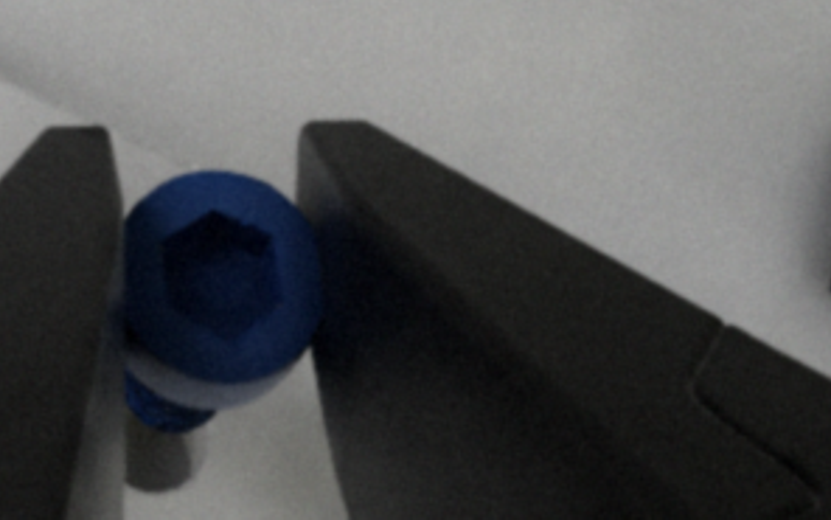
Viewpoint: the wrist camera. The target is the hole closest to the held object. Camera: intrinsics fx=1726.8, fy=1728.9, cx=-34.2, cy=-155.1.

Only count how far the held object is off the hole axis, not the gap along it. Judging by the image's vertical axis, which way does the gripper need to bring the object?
Down
